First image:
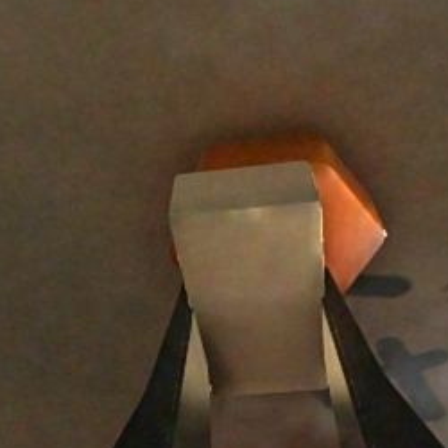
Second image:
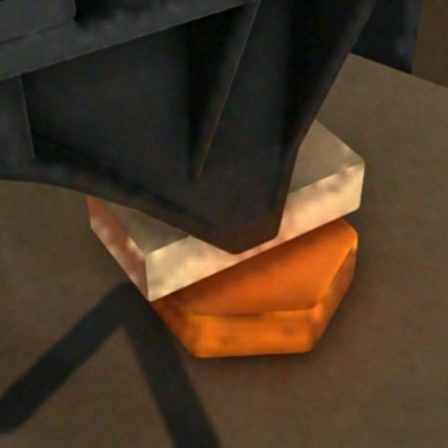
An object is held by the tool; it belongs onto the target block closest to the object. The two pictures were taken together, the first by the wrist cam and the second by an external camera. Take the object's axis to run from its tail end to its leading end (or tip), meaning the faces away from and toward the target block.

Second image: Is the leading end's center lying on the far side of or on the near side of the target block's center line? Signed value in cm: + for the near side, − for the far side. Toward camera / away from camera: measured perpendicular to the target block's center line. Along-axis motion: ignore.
-0.4
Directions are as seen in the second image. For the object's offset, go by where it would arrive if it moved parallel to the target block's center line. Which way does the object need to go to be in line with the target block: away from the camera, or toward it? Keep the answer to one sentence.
It needs to go toward the camera.
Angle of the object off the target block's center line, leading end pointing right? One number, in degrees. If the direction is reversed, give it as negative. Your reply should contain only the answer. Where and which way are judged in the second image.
-1
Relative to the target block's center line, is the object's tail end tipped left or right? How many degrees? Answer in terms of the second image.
1° right
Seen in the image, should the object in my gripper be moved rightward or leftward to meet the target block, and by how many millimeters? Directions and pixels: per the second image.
Rightward, 5 mm
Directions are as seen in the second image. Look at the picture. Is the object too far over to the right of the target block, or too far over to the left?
left
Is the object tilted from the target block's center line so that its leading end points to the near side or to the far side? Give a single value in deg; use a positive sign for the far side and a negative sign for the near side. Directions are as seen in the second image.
0
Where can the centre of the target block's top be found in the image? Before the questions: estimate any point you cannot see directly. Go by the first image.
(275, 248)
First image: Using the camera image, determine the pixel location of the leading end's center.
(254, 264)
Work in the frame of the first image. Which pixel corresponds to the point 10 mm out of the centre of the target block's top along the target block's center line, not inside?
(279, 278)
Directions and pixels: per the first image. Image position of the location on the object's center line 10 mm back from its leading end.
(257, 297)
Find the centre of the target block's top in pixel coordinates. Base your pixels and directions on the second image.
(245, 238)
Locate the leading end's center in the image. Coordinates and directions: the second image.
(226, 219)
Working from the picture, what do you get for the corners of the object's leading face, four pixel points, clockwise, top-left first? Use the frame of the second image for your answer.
(89, 229), (291, 147), (361, 209), (148, 305)
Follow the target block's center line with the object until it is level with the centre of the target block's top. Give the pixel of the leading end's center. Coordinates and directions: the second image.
(226, 228)
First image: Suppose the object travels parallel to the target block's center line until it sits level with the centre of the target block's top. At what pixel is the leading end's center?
(253, 255)
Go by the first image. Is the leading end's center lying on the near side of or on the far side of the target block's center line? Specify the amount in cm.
0.2 cm to the far side
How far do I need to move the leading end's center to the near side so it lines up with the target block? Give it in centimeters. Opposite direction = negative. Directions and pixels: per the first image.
0.2
